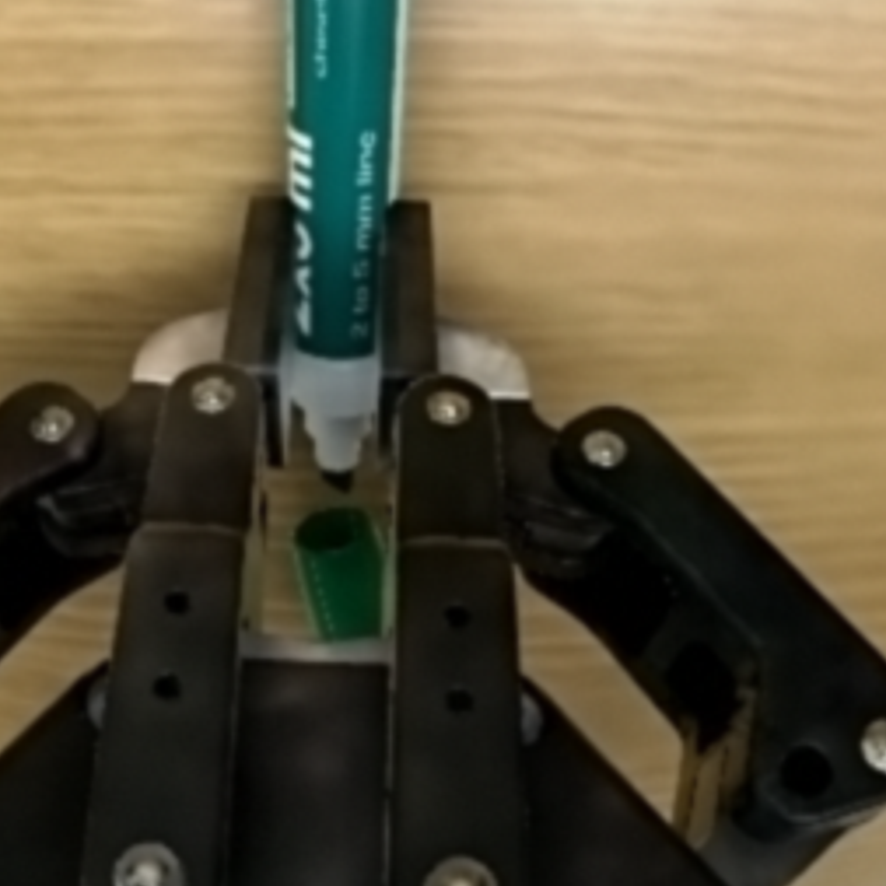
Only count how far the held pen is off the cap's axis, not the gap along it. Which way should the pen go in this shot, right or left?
It should go left.

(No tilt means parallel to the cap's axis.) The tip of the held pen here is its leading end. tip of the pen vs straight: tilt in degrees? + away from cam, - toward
+3°

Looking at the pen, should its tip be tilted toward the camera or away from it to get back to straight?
toward

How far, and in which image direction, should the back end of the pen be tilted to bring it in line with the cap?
14° to the left

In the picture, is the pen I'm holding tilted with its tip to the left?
Yes
